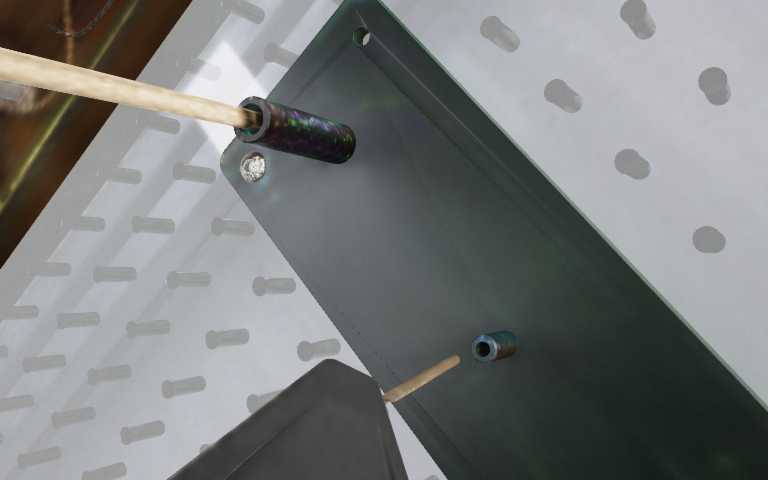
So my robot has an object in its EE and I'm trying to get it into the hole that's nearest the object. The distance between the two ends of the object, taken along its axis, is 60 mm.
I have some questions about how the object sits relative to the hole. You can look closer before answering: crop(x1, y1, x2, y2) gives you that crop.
crop(370, 300, 490, 420)
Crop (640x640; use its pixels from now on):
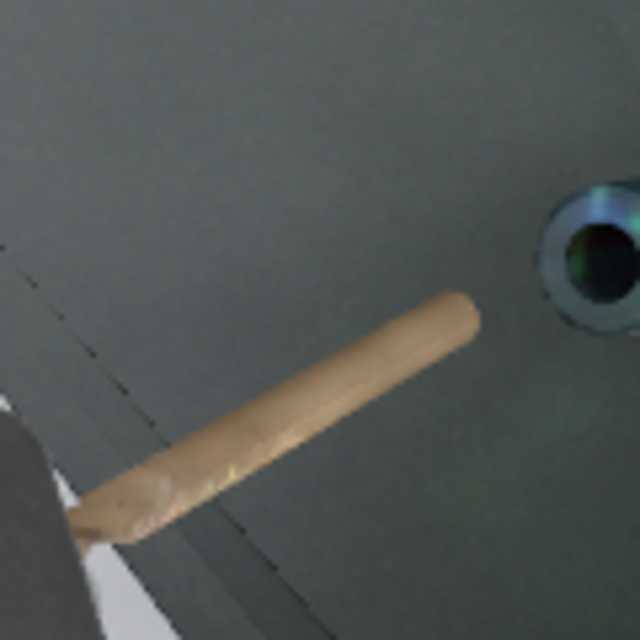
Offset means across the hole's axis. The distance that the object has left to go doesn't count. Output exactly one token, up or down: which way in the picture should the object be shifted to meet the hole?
up
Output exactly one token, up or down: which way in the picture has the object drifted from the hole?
down
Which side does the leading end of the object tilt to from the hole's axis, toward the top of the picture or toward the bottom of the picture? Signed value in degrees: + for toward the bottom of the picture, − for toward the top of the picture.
-7
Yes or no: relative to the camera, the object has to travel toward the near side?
Yes
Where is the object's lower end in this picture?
(456, 316)
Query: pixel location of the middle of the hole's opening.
(602, 262)
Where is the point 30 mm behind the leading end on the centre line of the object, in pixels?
(126, 511)
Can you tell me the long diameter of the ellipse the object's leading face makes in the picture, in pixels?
56 px
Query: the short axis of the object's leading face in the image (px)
49 px
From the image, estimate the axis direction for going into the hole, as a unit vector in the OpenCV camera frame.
[0.49, 0.04, 0.87]
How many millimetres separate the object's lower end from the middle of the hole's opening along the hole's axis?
4.9 mm
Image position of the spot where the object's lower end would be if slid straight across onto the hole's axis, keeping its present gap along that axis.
(559, 273)
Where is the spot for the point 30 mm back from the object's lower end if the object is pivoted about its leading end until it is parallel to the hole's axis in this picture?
(112, 401)
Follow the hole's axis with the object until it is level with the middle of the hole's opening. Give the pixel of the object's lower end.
(501, 305)
